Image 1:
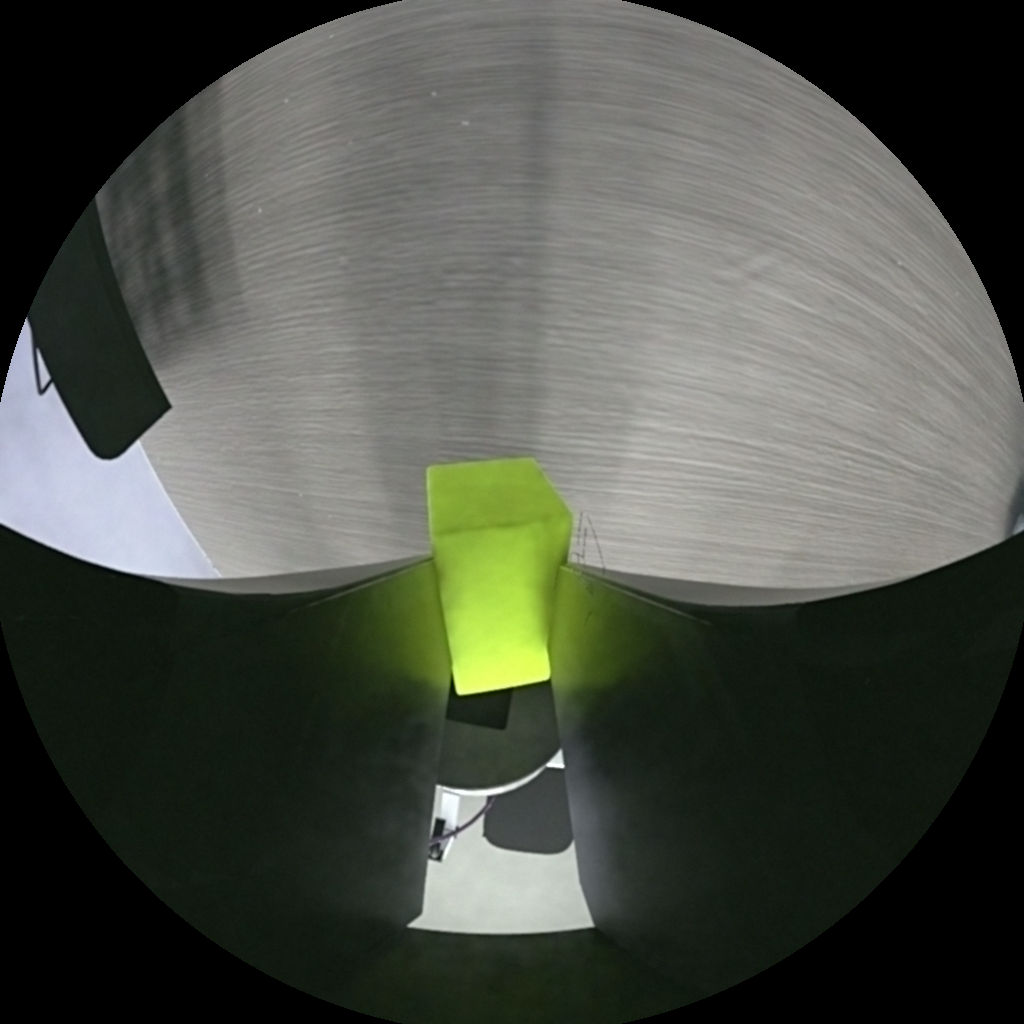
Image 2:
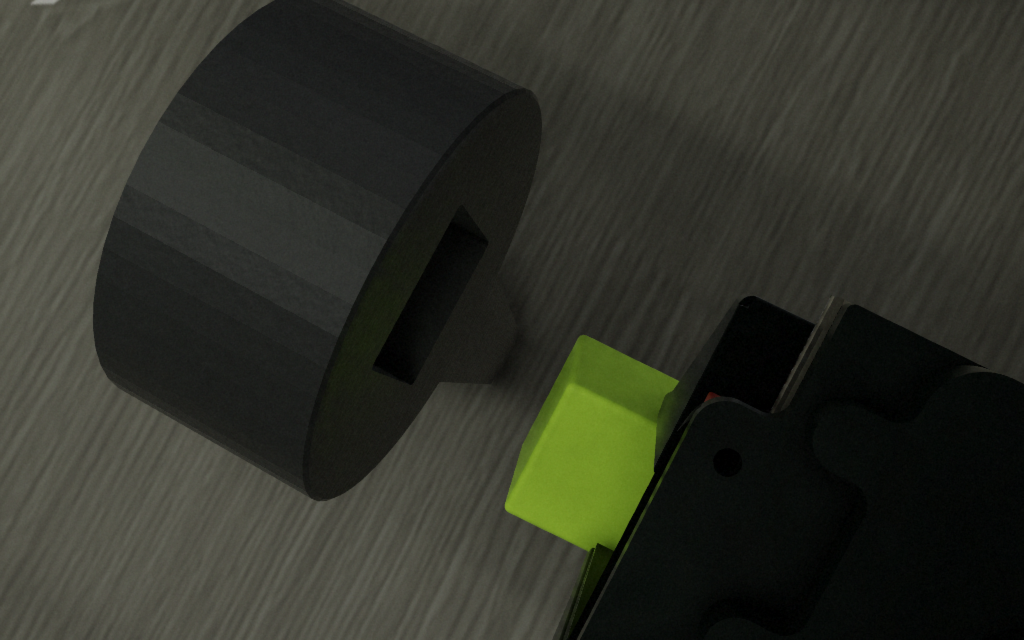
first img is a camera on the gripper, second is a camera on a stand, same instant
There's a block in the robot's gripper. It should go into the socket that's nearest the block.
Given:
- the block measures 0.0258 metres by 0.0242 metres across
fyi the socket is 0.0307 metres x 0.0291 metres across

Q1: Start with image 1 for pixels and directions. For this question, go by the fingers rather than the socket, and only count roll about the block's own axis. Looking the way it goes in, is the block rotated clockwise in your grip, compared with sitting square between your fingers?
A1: No
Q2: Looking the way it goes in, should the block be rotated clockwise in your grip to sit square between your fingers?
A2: Yes
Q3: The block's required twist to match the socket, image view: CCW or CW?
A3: CW
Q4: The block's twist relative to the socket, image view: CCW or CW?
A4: CCW
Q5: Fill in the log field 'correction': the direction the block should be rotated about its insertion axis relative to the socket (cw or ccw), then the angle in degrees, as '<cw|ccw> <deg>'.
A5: cw 22
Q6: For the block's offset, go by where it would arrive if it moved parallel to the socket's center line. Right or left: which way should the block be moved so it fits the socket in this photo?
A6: left
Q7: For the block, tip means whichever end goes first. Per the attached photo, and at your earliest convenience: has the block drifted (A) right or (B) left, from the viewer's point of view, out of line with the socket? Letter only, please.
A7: A
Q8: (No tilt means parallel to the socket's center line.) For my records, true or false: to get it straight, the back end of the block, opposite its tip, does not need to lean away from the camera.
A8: True
